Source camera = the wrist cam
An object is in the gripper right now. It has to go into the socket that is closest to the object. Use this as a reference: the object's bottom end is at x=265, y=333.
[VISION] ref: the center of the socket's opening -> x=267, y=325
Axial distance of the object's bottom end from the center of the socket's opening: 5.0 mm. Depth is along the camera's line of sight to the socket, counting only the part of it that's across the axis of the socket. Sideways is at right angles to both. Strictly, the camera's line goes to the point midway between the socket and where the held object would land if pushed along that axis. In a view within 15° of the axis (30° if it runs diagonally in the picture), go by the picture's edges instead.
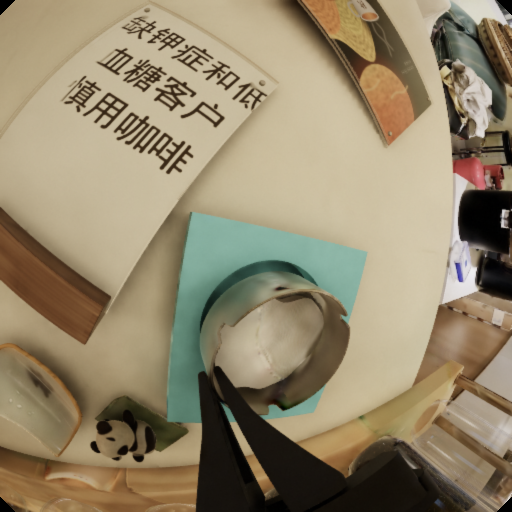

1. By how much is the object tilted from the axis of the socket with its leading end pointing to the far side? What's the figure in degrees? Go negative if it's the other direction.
-4.5
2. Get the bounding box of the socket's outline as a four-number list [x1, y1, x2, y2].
[200, 260, 323, 379]
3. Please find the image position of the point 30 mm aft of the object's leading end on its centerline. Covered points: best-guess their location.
x=288, y=362
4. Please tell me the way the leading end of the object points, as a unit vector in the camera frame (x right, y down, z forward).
[-0.36, -0.23, 0.90]
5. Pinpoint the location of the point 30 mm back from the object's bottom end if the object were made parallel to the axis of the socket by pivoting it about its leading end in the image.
x=286, y=359
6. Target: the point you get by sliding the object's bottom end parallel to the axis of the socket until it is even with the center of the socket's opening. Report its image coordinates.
x=263, y=330
